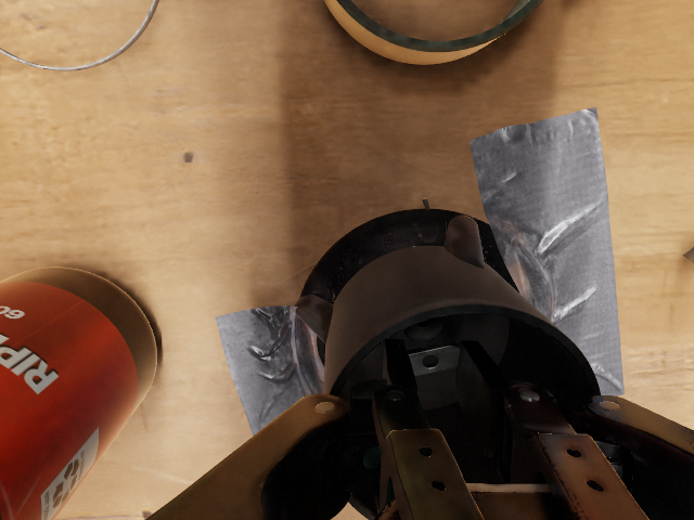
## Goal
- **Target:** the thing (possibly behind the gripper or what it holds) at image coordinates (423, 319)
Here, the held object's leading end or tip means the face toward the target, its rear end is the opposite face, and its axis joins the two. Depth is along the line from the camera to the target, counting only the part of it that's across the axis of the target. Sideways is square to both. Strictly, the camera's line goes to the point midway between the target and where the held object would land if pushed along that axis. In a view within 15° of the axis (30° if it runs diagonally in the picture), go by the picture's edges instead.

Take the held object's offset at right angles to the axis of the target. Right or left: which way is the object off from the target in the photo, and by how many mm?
Left, 3.7 mm

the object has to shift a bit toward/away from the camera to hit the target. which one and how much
toward, 5.2 mm

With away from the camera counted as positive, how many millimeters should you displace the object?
-5.2 mm

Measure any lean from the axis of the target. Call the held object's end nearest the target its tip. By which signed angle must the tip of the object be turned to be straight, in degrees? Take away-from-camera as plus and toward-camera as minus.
+5°

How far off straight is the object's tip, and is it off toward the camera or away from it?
5°, toward the camera
